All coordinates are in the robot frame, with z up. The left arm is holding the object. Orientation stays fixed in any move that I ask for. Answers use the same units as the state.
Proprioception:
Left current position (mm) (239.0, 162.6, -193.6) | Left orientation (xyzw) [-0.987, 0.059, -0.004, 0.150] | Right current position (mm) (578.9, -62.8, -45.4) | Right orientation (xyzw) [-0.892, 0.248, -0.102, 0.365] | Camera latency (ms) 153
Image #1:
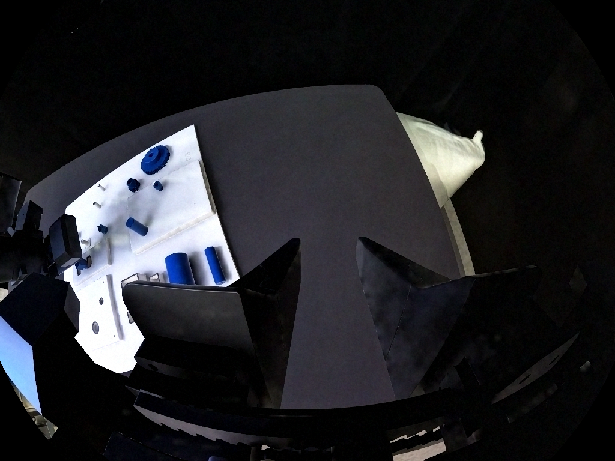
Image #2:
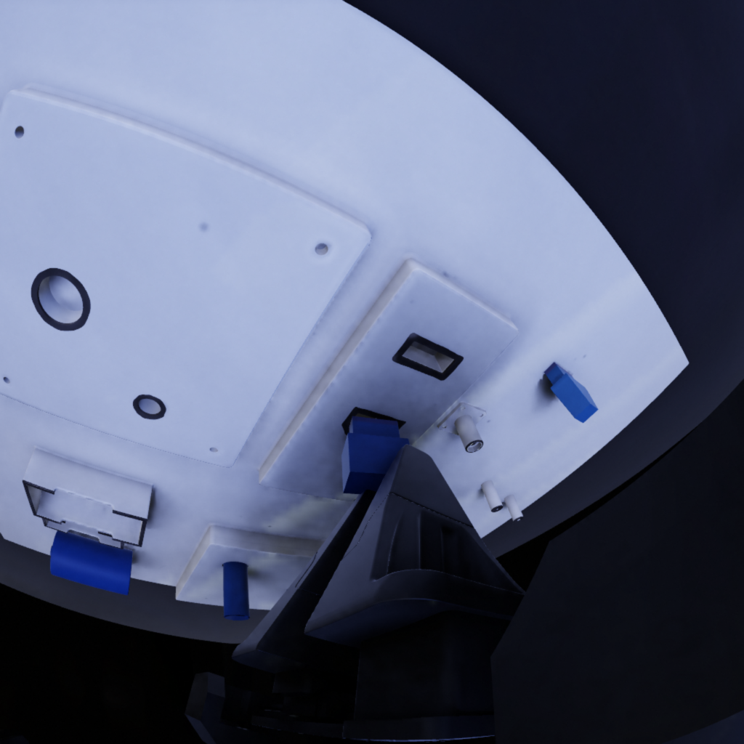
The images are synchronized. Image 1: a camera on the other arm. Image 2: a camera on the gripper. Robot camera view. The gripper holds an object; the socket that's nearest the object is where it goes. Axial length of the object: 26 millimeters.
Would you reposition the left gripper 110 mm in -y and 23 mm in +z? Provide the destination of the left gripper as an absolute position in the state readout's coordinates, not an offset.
(239.0, 52.6, -170.6)
